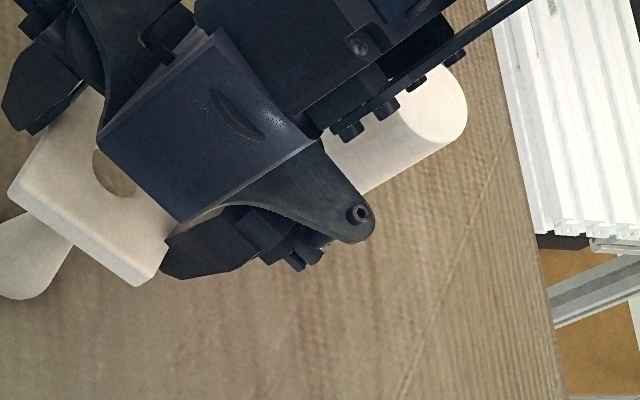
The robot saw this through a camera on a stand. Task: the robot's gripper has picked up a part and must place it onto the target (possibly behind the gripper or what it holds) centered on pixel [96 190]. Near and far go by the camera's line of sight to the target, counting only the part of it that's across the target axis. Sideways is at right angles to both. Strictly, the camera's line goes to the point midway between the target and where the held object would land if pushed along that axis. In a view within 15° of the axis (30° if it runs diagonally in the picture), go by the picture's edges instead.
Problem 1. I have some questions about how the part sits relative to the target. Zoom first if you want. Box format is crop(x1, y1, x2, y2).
crop(0, 60, 300, 360)
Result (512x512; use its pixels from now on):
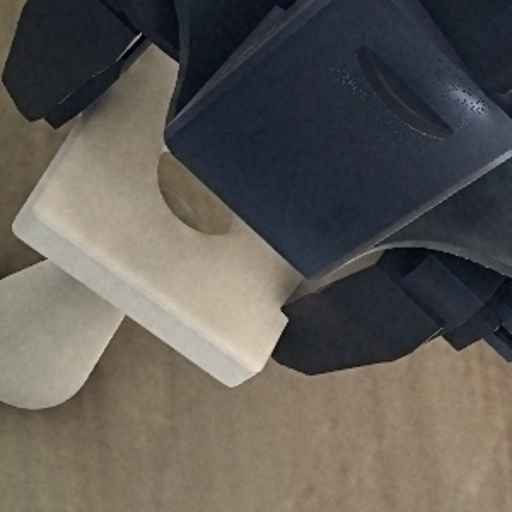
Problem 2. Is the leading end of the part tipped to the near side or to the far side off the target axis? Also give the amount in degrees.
Near side, 0.7°
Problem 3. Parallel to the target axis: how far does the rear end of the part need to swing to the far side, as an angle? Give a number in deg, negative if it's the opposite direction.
-0.7
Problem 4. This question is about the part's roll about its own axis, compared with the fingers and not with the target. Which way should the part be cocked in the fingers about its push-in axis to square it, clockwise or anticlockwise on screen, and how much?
clockwise, 8.6°
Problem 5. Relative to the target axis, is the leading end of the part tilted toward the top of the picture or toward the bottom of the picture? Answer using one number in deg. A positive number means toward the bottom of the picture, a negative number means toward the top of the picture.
-1.5
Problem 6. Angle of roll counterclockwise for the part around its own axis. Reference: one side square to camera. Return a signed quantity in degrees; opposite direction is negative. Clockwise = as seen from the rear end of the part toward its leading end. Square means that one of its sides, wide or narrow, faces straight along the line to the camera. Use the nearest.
17.9
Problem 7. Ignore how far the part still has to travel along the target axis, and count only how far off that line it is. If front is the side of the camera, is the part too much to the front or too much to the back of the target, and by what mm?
Too much to the back, 4.3 mm.
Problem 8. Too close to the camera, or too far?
Too far.
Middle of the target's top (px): [165, 223]
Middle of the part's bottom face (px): [183, 205]
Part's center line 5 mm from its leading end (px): [197, 194]
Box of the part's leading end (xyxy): [3, 25, 344, 393]
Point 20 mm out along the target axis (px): [218, 177]
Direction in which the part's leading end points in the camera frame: [-0.56, 0.34, 0.76]
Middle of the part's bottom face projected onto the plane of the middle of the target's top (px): [181, 207]
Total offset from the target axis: 4.3 mm
